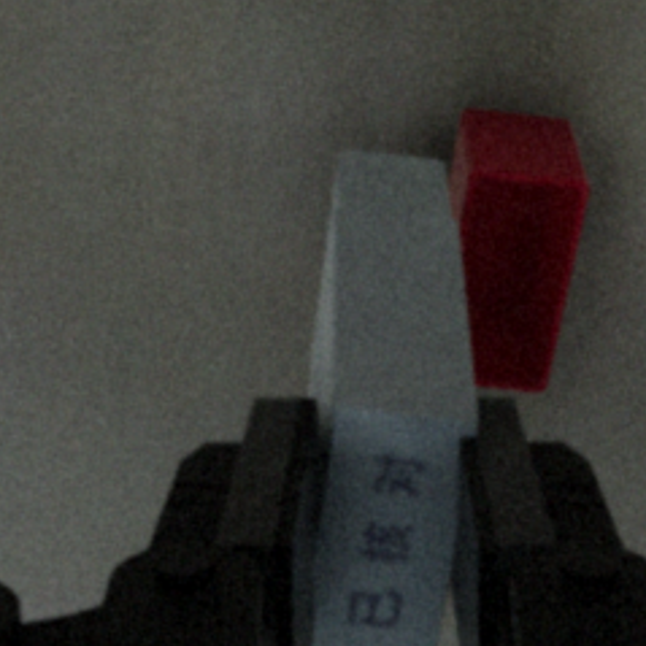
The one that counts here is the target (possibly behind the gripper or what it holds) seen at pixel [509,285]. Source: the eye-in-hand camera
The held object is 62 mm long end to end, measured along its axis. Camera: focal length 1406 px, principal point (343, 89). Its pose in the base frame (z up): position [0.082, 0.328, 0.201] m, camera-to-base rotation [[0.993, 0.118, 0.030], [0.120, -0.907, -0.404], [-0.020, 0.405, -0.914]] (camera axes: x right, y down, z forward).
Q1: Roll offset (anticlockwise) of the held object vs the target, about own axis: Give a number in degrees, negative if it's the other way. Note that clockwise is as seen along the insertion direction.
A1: 0
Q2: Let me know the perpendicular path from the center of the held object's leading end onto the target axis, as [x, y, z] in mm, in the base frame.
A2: [20.3, -3.2, 0.0]
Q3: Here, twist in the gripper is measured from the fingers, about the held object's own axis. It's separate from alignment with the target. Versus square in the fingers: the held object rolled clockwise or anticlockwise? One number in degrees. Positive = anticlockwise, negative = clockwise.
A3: -8
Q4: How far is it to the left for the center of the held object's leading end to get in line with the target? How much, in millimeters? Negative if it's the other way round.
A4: -19.1
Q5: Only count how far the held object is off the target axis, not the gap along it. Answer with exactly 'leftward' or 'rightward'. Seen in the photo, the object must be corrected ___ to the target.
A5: rightward
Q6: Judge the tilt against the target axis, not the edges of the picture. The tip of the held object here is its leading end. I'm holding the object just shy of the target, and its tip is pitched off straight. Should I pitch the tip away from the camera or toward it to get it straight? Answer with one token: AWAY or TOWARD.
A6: TOWARD
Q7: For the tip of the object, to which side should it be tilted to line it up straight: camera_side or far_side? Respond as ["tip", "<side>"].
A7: ["tip", "camera_side"]
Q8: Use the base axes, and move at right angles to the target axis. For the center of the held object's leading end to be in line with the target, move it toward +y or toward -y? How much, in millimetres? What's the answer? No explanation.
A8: -y, 3.2 mm
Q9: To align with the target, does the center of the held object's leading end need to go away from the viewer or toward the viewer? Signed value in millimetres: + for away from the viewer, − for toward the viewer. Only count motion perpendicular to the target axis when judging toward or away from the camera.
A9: 7.6
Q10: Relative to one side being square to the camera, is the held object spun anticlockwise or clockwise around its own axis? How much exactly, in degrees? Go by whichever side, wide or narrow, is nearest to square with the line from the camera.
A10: clockwise, 9°
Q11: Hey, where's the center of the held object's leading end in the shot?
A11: (376, 262)
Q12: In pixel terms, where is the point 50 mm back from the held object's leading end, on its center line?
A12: (382, 477)
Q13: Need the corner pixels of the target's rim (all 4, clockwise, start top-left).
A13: (475, 174), (584, 187), (540, 389), (439, 377)
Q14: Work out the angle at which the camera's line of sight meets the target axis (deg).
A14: 32°
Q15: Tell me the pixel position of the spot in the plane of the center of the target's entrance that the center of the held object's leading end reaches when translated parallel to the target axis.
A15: (376, 251)
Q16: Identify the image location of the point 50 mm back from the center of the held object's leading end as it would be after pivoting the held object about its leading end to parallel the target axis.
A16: (376, 492)
